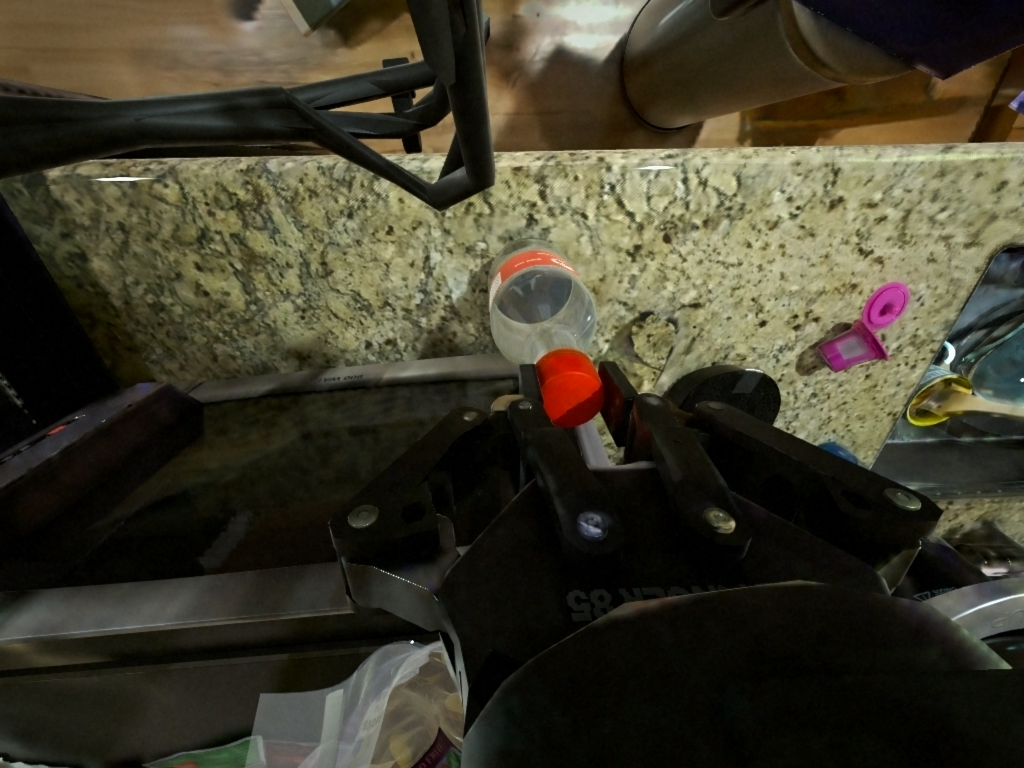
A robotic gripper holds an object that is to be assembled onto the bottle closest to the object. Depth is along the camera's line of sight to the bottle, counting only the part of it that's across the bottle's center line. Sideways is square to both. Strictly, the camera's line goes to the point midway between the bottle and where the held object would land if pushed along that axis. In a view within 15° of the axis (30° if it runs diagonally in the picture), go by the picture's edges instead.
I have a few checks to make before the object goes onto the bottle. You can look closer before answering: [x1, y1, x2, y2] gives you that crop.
[460, 280, 630, 450]
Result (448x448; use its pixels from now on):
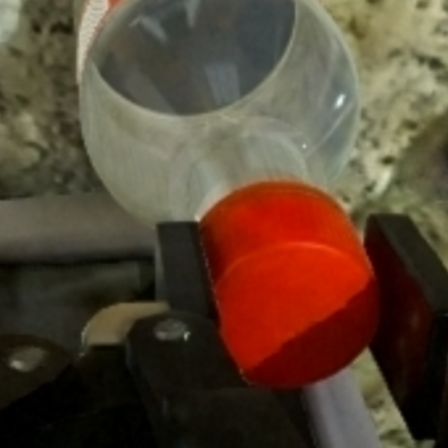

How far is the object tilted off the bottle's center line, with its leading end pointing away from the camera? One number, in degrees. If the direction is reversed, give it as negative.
-2

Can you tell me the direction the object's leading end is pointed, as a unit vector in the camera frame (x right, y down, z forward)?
[-0.04, -0.52, 0.86]

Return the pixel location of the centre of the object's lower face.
[272, 257]

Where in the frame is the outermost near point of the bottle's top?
[223, 122]

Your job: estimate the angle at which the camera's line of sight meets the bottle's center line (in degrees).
26

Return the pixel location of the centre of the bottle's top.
[247, 193]

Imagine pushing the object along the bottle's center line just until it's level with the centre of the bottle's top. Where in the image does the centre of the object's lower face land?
[244, 177]
